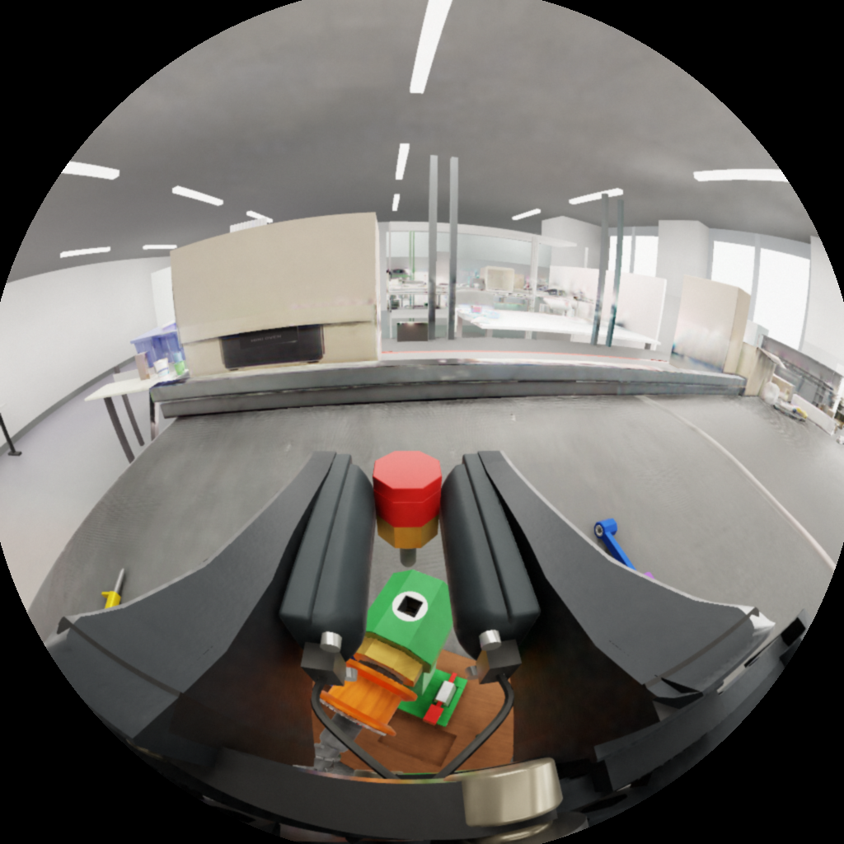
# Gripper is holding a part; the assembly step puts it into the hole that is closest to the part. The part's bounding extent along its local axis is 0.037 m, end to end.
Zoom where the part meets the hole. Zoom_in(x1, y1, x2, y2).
zoom_in(320, 460, 520, 660)
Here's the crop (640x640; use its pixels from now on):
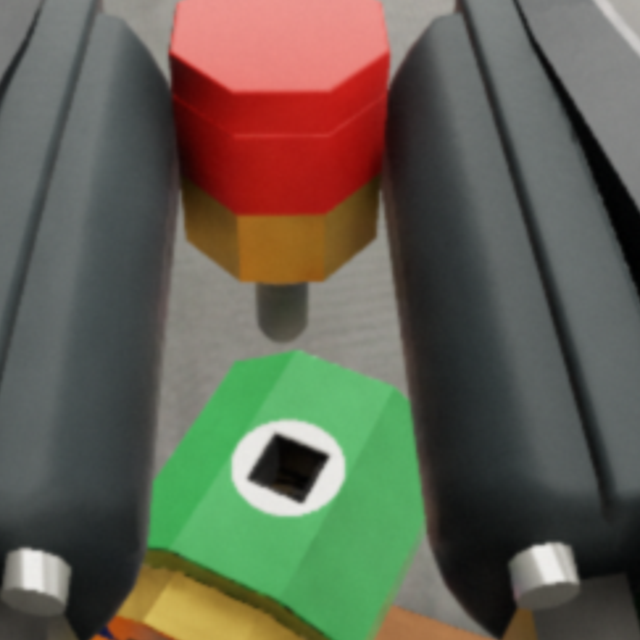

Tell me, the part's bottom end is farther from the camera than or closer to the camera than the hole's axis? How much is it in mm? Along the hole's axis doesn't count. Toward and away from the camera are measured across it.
2.9 mm farther

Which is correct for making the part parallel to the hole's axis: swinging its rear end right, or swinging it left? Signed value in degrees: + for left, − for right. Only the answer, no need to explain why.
1

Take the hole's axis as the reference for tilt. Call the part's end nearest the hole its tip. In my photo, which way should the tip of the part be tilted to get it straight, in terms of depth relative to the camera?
Away from the camera

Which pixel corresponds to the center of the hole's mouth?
[288, 466]

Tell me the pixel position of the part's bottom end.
[282, 331]

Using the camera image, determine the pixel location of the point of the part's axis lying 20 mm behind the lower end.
[280, 189]

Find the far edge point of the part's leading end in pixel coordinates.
[281, 313]

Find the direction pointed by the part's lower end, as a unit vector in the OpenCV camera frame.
[-0.02, 0.90, 0.43]

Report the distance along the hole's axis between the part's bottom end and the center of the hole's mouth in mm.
24.6 mm

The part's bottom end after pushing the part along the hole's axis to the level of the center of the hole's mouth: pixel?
[287, 445]

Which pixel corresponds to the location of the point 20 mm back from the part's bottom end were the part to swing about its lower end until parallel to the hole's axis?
[277, 196]
